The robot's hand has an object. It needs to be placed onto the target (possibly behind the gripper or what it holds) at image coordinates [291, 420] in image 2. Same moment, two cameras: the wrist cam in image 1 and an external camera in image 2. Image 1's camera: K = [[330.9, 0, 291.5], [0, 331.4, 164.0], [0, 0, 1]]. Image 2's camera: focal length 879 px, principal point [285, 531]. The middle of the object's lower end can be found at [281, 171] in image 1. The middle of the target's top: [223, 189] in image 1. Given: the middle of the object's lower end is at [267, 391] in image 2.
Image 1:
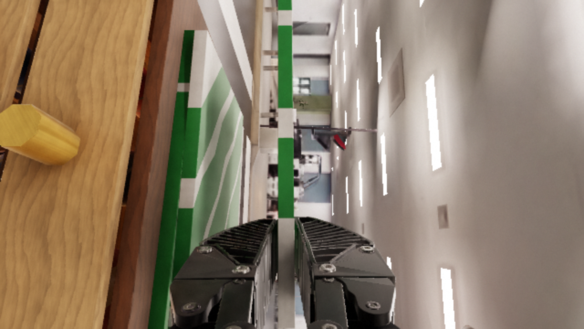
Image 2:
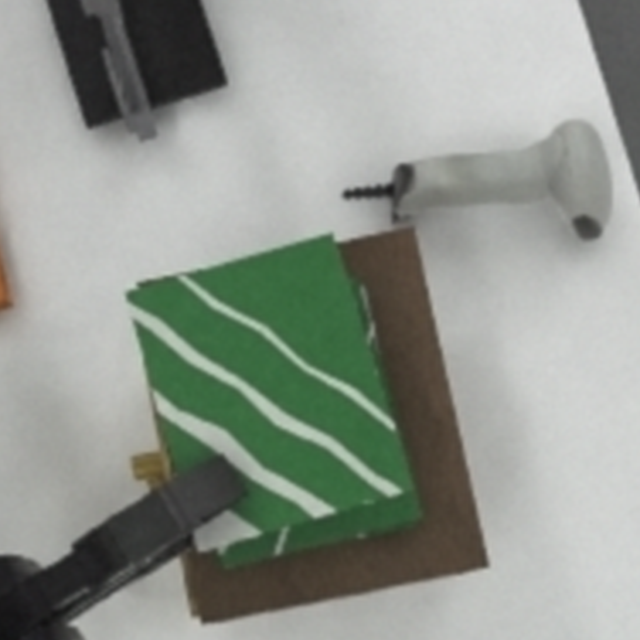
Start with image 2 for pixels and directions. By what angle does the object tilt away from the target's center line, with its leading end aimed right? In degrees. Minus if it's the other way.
-1

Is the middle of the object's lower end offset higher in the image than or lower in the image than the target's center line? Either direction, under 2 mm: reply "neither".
higher

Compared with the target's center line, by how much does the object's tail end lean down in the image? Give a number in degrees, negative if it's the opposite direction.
-1

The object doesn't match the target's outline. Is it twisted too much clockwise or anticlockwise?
anticlockwise

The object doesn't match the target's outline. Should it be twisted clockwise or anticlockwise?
clockwise

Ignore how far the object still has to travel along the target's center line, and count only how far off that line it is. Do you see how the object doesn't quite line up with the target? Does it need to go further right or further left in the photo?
It needs to go further right.
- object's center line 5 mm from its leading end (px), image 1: [289, 170]
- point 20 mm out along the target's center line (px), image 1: [254, 190]
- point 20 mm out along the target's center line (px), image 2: [291, 412]
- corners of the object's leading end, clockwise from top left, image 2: [126, 296], [332, 237], [412, 490], [199, 552]
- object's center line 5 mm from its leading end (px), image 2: [266, 389]
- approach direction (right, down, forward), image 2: [0.02, 0.10, 1.00]
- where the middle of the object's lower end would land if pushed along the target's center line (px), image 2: [269, 407]
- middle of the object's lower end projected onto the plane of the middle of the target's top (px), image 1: [221, 170]
